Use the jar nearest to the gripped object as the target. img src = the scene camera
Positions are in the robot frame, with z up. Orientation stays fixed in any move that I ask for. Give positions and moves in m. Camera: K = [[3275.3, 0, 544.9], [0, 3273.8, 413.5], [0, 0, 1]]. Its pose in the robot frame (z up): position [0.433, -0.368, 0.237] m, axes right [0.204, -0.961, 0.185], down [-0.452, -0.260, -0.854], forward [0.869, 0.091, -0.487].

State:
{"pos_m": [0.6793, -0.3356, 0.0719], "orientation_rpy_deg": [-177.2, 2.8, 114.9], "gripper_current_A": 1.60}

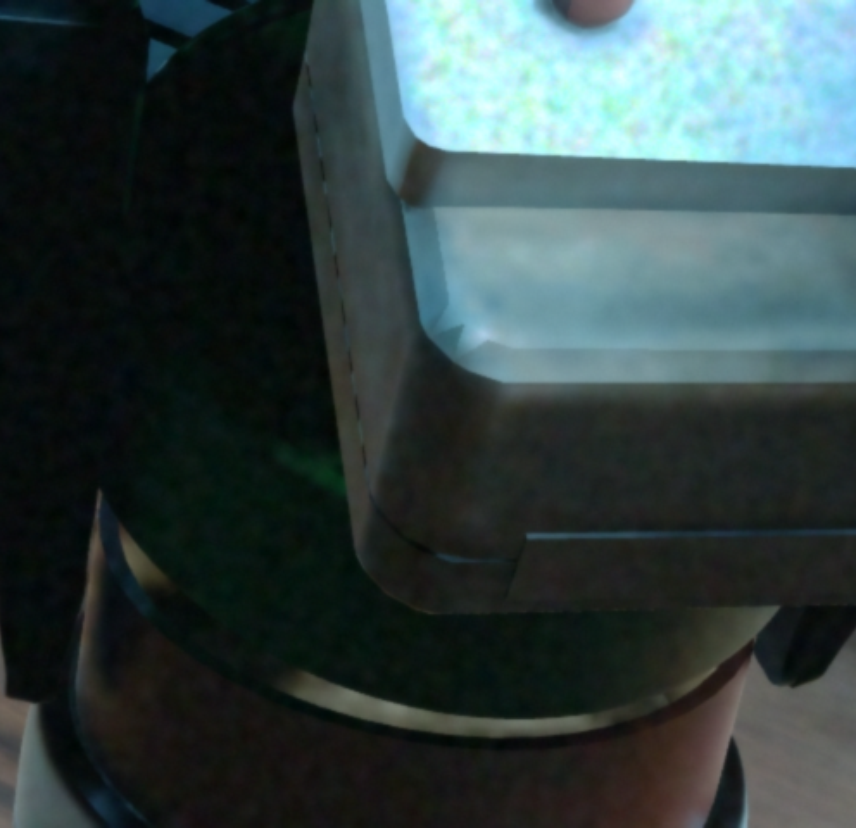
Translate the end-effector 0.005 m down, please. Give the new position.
[0.6793, -0.3356, 0.0669]
